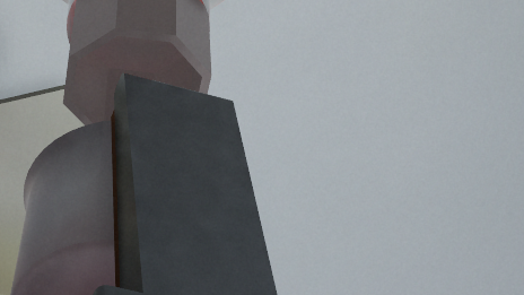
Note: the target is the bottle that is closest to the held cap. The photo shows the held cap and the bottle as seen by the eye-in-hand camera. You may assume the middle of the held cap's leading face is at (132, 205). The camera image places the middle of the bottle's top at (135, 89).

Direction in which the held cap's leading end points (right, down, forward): [0.14, -0.59, 0.79]
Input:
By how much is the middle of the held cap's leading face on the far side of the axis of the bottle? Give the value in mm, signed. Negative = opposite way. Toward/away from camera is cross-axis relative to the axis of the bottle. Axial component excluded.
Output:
1.7
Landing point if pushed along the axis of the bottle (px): (137, 98)
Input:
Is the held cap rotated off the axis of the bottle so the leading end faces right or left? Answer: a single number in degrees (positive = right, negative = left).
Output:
1
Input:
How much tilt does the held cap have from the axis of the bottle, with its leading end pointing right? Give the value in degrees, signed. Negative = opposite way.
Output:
1
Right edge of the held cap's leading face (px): (245, 213)
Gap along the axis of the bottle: 25.0 mm
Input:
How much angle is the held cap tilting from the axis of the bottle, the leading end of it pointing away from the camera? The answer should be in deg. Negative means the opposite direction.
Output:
0
